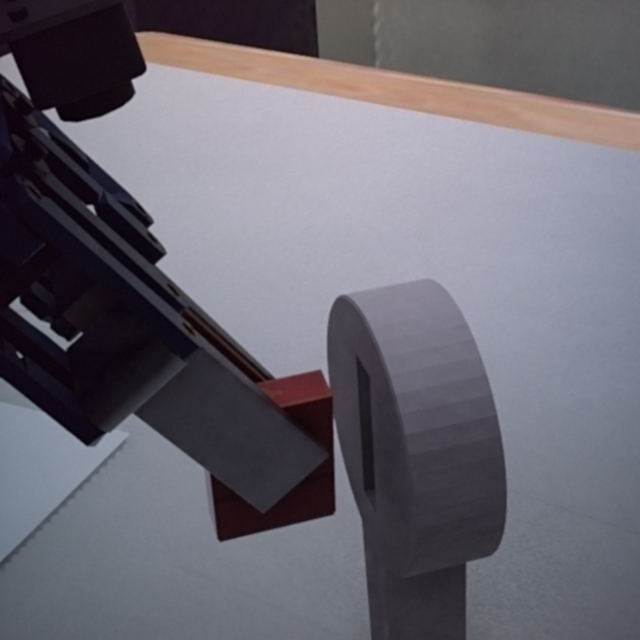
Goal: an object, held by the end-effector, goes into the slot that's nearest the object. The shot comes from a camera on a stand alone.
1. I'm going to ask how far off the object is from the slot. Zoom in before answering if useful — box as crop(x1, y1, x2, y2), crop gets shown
crop(170, 280, 460, 570)
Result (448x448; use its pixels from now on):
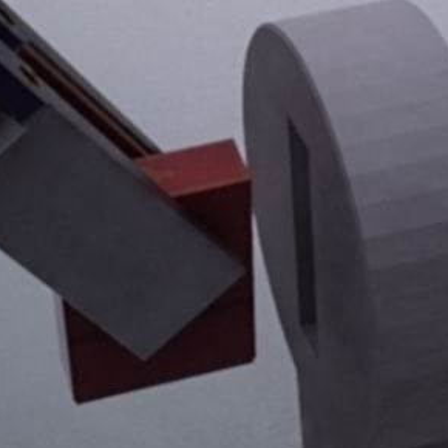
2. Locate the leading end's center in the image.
(245, 253)
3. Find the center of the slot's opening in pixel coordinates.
(303, 240)
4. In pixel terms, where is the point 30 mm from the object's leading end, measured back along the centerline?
(67, 294)
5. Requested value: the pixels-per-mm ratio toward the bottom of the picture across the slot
5.9
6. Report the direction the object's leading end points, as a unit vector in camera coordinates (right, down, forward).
[0.96, -0.20, 0.20]
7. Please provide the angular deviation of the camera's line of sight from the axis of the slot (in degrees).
77.2 deg
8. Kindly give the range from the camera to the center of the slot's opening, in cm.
34.6 cm
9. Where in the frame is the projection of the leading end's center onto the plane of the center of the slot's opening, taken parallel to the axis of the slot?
(318, 238)
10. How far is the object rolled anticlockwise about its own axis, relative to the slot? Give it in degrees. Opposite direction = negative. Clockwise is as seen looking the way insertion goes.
-10.4
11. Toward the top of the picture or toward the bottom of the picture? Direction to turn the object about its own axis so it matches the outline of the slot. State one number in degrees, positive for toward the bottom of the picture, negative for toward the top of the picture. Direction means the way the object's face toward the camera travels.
-10.4
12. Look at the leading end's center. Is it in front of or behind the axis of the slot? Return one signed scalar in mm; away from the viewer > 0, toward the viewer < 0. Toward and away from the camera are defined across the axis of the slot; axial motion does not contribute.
-11.1
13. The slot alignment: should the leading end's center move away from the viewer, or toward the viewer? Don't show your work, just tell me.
away
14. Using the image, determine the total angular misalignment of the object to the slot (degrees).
0.8 deg
